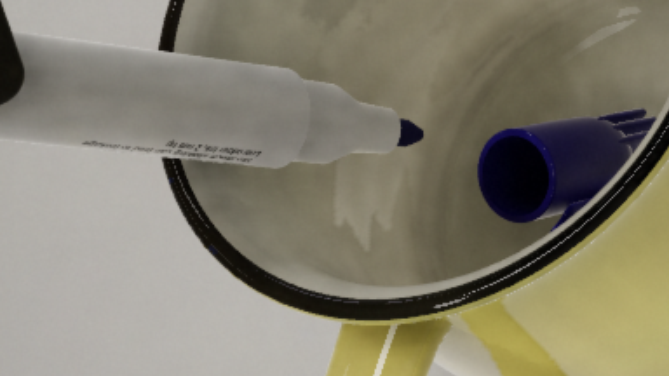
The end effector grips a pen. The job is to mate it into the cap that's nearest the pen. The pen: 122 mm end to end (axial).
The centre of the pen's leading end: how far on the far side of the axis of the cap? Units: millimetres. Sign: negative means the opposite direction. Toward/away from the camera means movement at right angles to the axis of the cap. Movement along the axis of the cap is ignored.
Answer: 6.9
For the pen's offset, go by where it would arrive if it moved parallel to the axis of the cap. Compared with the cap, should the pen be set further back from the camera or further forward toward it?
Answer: Further forward
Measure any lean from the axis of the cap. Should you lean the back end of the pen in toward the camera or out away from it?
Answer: toward
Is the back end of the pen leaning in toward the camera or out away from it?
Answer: away
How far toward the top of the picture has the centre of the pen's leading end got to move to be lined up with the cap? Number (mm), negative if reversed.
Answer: -9.5
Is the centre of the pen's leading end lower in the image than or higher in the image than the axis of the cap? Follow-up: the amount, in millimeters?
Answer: higher, 9.5 mm
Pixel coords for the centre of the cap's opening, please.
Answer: (515, 176)
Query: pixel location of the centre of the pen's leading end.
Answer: (421, 135)
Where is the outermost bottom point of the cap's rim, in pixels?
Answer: (523, 215)
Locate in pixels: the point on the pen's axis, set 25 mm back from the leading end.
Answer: (297, 120)
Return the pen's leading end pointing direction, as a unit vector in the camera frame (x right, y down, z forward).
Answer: [0.72, 0.11, 0.68]
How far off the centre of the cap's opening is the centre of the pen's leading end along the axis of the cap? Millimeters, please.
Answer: 13.3 mm
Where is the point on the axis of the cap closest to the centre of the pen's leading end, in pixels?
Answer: (467, 186)
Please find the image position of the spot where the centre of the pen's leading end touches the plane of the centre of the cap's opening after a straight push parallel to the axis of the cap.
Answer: (470, 126)
